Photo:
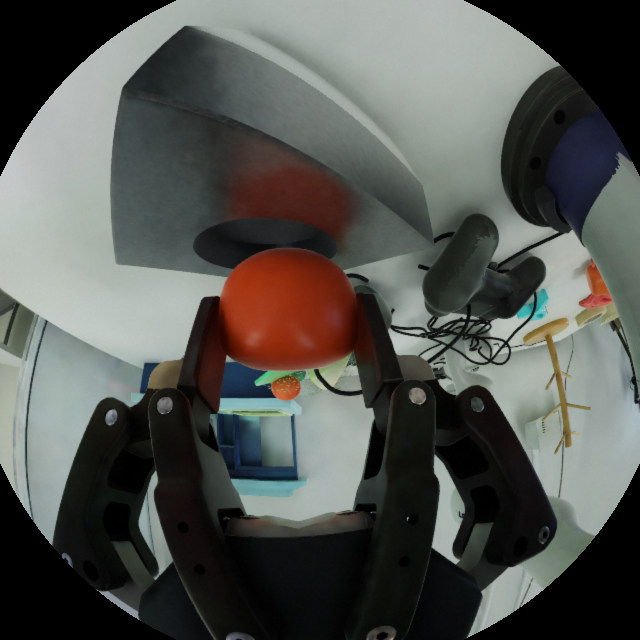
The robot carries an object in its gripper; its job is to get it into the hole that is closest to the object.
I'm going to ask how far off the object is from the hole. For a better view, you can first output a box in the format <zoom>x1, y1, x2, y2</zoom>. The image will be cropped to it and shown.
<zoom>70, 100, 410, 440</zoom>
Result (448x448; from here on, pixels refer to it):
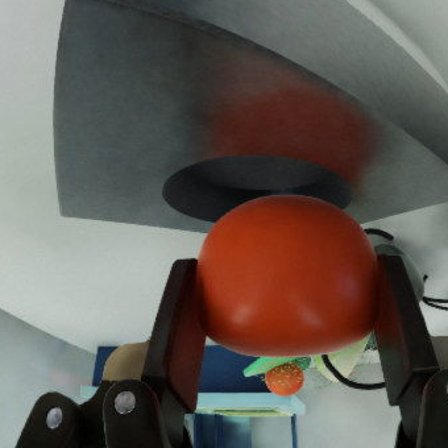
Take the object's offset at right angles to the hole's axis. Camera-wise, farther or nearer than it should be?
Farther
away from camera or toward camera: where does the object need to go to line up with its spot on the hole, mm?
toward camera, 8 mm
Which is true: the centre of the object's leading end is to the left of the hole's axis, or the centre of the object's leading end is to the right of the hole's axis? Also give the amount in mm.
9 mm right
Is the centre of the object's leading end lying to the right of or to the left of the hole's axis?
right
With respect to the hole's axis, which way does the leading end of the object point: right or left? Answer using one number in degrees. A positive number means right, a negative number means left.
-0.5
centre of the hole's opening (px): [257, 200]
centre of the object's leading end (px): [286, 211]
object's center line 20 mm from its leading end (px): [286, 273]
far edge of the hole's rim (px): [260, 226]
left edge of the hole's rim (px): [166, 202]
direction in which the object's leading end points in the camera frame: [-0.03, -1.00, 0.07]
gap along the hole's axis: 1 mm
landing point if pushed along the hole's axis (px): [286, 209]
